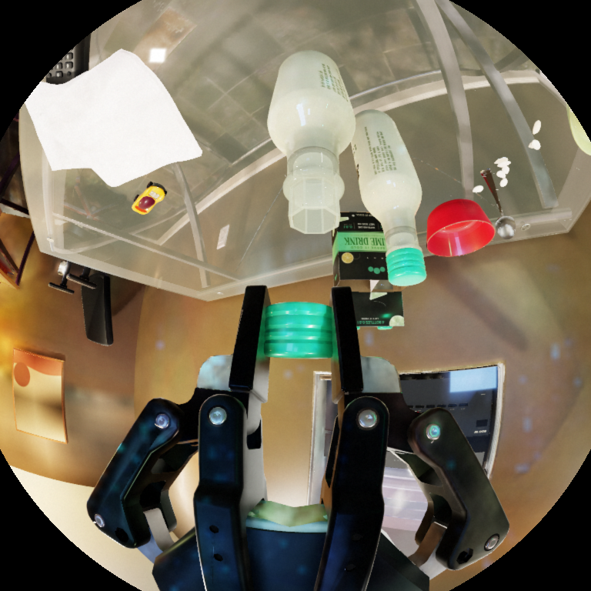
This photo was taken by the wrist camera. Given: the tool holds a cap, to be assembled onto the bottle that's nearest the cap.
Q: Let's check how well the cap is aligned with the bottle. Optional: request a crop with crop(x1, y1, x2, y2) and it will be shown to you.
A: crop(180, 130, 450, 400)
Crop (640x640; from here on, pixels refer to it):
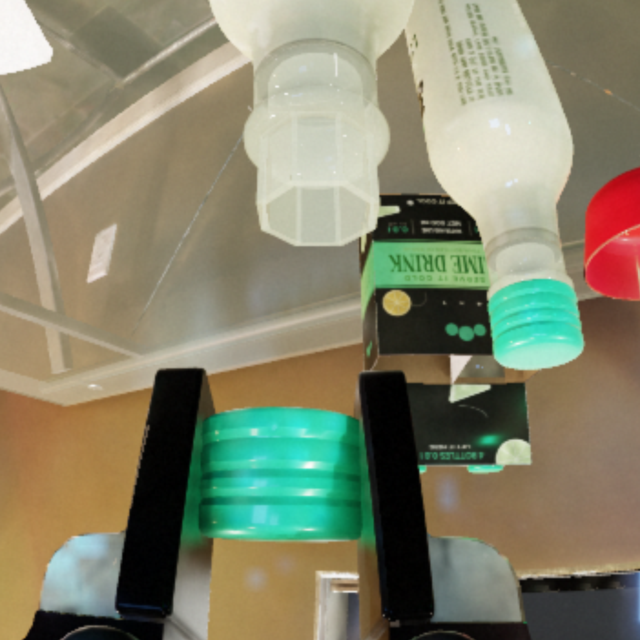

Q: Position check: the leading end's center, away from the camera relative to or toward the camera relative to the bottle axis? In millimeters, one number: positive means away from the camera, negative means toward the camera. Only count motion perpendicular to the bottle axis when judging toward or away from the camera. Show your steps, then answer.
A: Leading end at (283, 424), bottle at (318, 215)
Gap along the axis ≈ 31.7 mm
Pushed straight on, it lands at (286, 245)
Its miss has a component of 29.6 px away from the camera
Scale that way ≈ 3.18 px/mm
Offset = 29.6 / 3.18 = 9.3 mm
=> 9.3

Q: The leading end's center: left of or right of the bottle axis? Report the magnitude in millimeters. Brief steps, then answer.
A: Leading end at (283, 424), bottle at (318, 215)
Gap along the axis ≈ 31.7 mm
Pushed straight on, it lands at (286, 245)
Its miss has a component of 31.5 px left
Scale that way ≈ 6.01 px/mm
Offset = 31.5 / 6.01 = 5.2 mm
=> 5.2 mm left
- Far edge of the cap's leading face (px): (285, 439)
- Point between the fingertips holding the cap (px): (283, 406)
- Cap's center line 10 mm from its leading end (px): (282, 489)
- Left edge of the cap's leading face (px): (201, 423)
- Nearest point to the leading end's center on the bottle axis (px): (319, 411)
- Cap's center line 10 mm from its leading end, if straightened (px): (281, 489)
